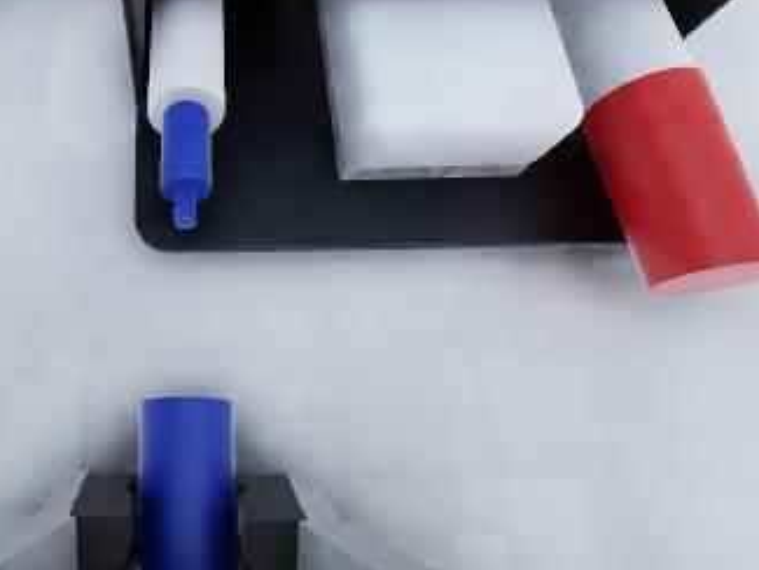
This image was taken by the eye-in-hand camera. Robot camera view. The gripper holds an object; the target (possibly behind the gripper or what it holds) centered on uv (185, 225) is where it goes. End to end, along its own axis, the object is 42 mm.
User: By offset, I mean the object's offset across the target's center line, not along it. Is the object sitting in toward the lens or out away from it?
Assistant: out
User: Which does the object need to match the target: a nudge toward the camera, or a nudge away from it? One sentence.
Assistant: It needs a nudge toward the camera.
